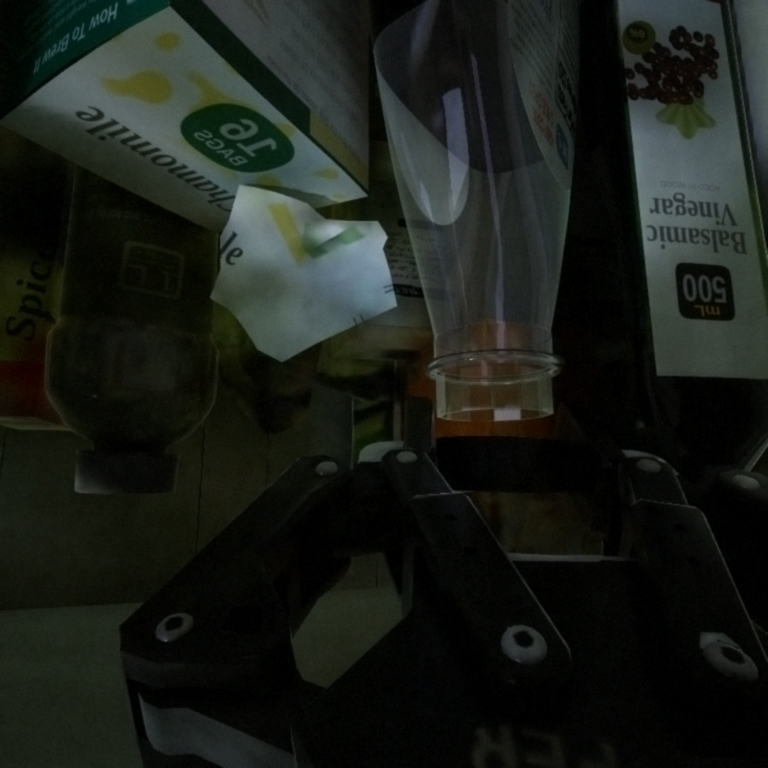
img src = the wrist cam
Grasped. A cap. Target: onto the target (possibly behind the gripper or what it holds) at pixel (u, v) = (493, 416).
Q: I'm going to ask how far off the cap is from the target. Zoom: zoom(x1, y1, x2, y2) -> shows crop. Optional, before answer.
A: zoom(370, 310, 610, 550)
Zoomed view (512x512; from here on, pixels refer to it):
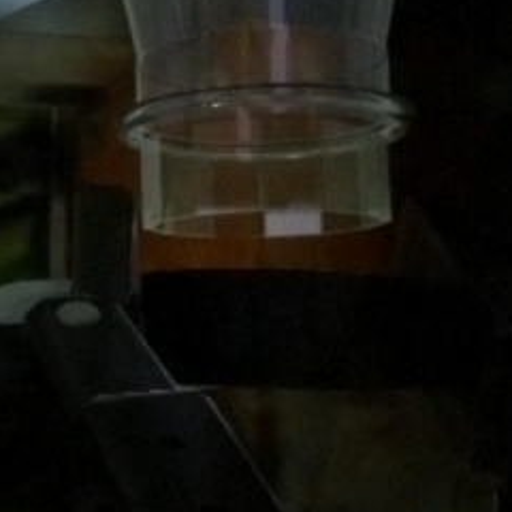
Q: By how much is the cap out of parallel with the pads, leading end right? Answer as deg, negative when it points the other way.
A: -1
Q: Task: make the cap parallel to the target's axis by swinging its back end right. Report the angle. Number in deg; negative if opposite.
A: +1
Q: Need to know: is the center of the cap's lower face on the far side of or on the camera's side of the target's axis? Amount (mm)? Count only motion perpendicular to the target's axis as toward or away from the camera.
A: Can't tell exactly from this view: probably between 2.0 mm to the far side and 13.0 mm to the far side. I'd look again from closer, or from another side.
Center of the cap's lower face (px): [268, 276]
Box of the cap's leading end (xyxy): [132, 267, 410, 283]
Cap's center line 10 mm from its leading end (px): [269, 347]
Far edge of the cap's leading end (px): [268, 283]
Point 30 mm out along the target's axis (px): [270, 451]
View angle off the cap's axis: 87°
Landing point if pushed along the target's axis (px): [266, 231]
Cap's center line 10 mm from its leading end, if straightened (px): [270, 347]
